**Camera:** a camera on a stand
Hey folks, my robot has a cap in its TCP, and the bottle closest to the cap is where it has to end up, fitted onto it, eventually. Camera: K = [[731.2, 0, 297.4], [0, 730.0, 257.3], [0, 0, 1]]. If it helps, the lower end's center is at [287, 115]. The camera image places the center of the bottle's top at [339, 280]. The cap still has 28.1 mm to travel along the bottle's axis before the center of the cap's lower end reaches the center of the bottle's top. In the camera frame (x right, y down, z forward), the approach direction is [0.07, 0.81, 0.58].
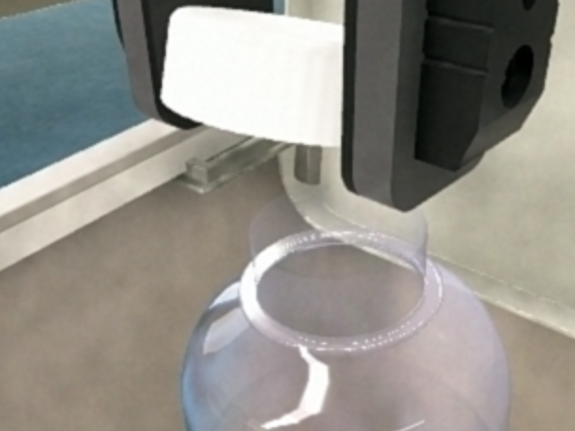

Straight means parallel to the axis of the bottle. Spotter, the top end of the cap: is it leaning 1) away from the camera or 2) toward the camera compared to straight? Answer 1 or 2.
1
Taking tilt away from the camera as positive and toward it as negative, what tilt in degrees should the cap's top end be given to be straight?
-14°
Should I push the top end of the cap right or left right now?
Left
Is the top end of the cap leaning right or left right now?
Right
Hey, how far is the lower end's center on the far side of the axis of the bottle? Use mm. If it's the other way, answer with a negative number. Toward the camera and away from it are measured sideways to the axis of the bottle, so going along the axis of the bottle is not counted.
-1.5
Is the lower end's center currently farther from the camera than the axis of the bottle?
No
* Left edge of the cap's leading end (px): [162, 96]
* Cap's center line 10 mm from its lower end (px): [298, 34]
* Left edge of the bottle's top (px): [237, 287]
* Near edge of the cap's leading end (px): [292, 143]
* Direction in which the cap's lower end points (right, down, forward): [-0.15, 0.92, 0.36]
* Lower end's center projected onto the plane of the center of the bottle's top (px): [301, 289]
